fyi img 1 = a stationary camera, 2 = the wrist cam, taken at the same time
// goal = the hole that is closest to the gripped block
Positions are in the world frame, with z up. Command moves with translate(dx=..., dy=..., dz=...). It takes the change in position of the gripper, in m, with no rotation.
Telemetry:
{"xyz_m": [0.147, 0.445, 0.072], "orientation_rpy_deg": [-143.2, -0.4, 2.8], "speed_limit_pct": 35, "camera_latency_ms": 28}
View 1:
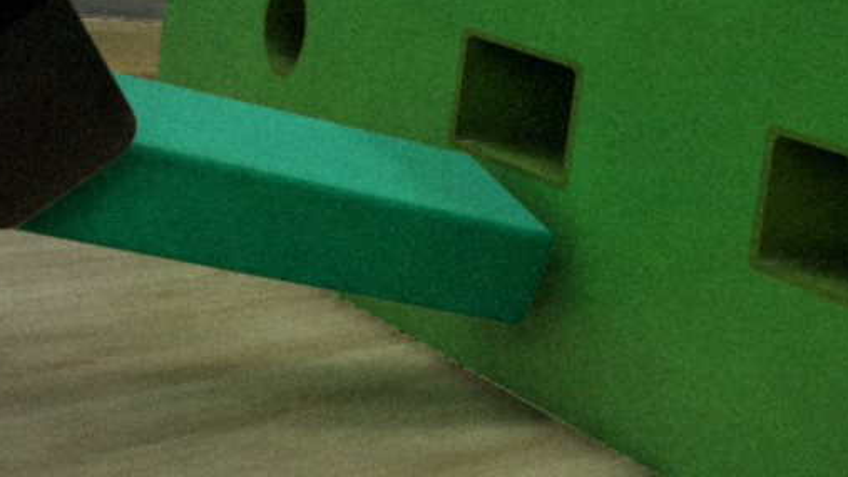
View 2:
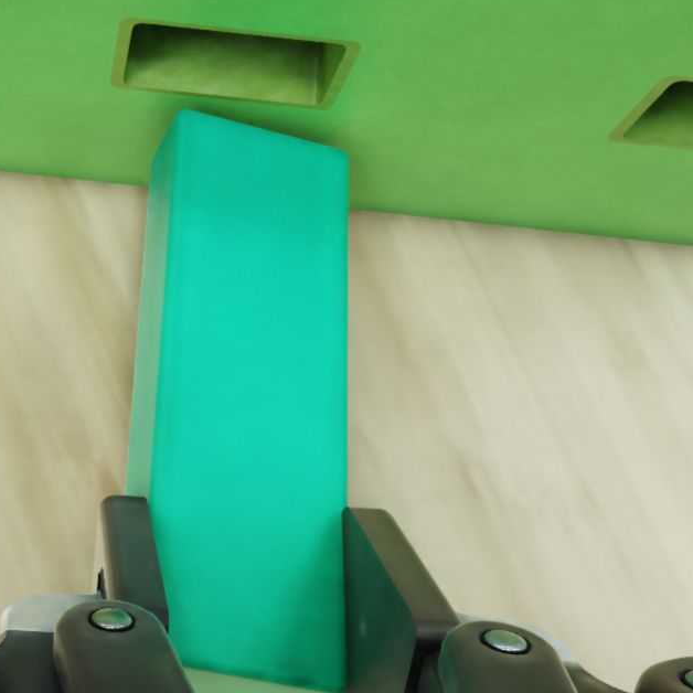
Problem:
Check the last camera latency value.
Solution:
28 ms
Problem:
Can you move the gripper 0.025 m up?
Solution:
translate(dx=0.000, dy=0.000, dz=0.025)
